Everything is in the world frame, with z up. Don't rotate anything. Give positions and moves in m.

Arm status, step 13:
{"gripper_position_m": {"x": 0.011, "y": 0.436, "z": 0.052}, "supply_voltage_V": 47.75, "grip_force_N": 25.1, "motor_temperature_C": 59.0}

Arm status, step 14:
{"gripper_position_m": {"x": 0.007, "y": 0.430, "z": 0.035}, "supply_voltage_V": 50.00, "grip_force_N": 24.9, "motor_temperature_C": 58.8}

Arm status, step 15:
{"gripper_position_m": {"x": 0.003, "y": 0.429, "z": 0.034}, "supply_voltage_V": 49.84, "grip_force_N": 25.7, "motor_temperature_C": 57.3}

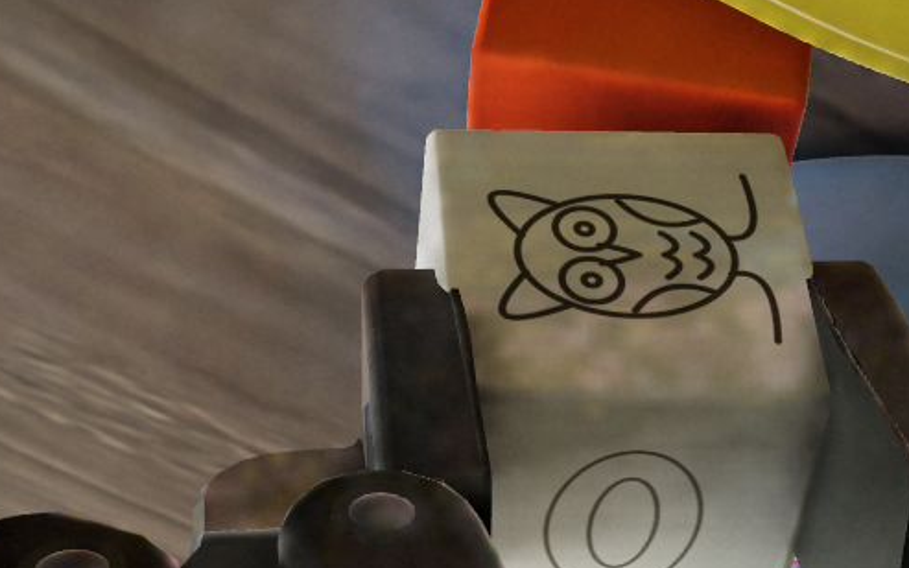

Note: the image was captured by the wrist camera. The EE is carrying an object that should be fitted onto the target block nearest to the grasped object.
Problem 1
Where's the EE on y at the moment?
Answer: 0.429 m
